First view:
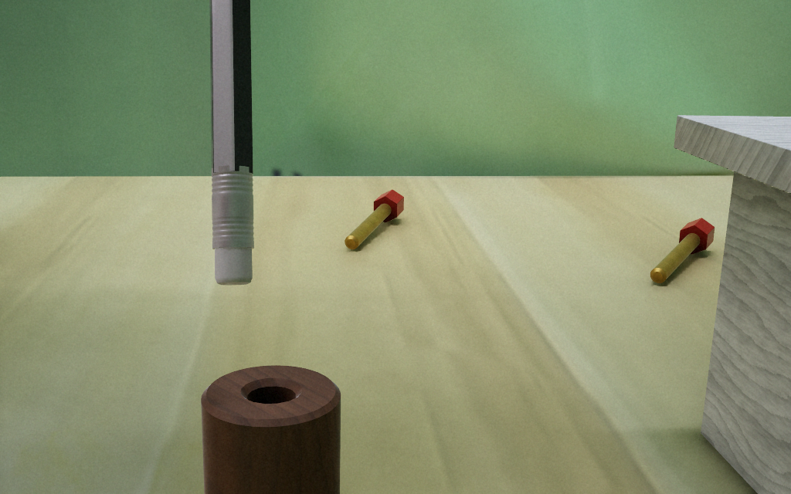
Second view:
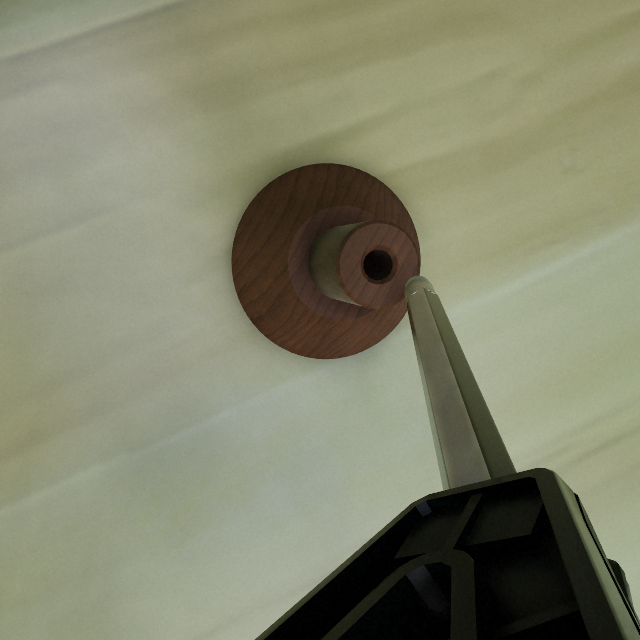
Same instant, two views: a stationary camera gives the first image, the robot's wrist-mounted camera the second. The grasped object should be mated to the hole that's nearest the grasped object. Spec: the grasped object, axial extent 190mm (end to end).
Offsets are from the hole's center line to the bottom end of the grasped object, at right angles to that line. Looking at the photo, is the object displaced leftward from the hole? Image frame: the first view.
Yes
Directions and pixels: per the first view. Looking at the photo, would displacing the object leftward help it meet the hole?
No
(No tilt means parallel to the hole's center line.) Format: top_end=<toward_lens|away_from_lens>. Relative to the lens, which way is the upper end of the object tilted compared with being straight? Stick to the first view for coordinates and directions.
top_end=away_from_lens
